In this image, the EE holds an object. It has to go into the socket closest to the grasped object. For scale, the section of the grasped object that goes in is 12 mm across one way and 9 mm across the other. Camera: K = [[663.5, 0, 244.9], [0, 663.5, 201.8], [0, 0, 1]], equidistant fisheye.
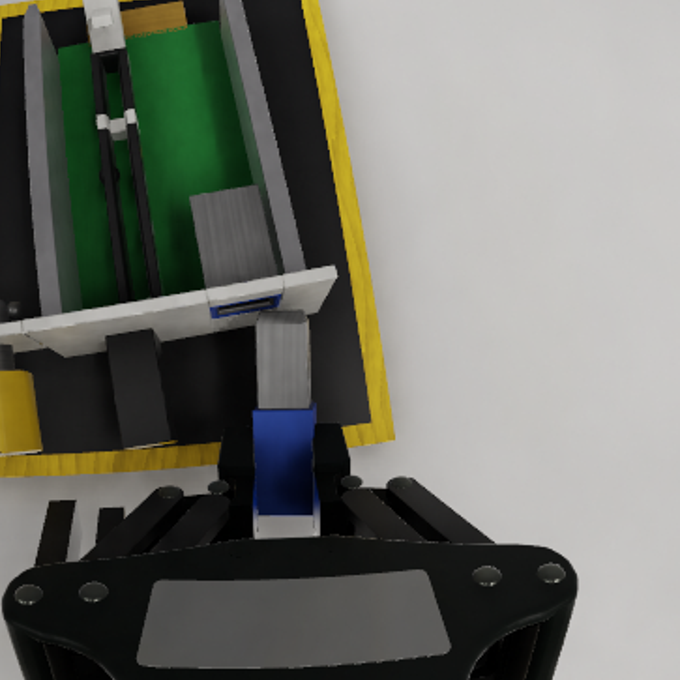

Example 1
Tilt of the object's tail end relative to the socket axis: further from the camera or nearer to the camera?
further
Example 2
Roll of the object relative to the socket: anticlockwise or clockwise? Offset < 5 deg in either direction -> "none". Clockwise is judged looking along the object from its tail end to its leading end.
anticlockwise
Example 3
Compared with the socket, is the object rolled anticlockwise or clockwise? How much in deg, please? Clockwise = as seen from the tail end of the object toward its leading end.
anticlockwise, 11 deg
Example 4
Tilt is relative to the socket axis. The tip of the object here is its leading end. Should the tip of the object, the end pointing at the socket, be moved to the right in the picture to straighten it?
No
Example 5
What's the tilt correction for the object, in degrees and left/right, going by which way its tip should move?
10° left
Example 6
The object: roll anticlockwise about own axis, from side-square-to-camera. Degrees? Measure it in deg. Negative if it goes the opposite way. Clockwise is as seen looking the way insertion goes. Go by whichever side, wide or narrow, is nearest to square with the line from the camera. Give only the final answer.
+6
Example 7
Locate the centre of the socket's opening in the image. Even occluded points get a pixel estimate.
[245, 307]
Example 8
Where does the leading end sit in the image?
[282, 310]
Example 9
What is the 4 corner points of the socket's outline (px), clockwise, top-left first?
[217, 307], [274, 297], [272, 306], [218, 317]
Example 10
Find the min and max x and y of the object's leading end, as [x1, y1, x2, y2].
[257, 309, 306, 311]
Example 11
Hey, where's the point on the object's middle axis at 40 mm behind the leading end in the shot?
[286, 474]
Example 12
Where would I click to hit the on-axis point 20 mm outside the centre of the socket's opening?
[262, 389]
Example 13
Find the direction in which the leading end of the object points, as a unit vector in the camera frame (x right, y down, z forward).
[-0.03, -0.99, 0.15]
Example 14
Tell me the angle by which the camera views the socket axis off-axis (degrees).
78 deg
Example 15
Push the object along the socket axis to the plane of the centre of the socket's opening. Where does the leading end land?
[280, 300]
